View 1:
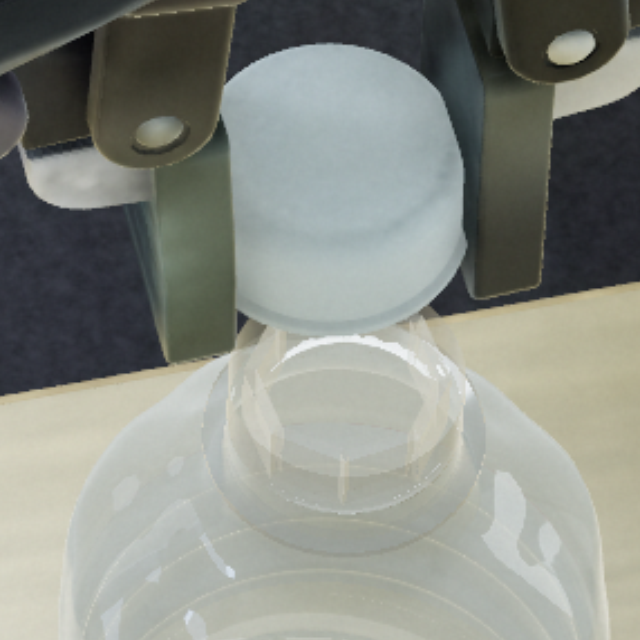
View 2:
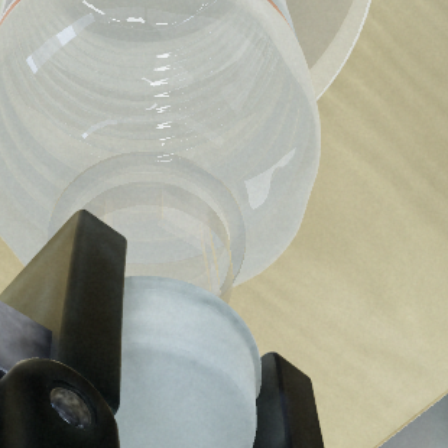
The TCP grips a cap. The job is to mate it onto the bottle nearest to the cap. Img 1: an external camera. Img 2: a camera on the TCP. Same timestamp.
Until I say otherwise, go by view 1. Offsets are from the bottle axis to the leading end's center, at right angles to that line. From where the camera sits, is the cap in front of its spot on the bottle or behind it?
behind
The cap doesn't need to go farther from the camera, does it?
No, it doesn't.
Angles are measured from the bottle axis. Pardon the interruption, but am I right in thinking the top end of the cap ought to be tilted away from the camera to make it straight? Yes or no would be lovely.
Yes
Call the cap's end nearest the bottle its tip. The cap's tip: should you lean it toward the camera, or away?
toward
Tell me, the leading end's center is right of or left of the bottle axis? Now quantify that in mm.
Left, 2.8 mm
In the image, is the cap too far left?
Yes
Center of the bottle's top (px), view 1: (347, 374)
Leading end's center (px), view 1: (327, 216)
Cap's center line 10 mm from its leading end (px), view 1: (329, 160)
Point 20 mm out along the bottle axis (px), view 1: (353, 266)
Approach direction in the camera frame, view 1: [0.00, 0.51, 0.86]
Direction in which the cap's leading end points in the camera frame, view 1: [0.01, 0.48, 0.88]
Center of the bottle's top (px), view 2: (147, 282)
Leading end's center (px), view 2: (146, 372)
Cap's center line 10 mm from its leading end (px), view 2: (144, 422)
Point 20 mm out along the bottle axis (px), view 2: (148, 362)
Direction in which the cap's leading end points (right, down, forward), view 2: [0.01, -0.58, 0.82]
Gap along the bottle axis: 26.4 mm
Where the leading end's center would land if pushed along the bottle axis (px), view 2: (144, 264)
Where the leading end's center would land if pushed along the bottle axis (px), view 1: (321, 361)
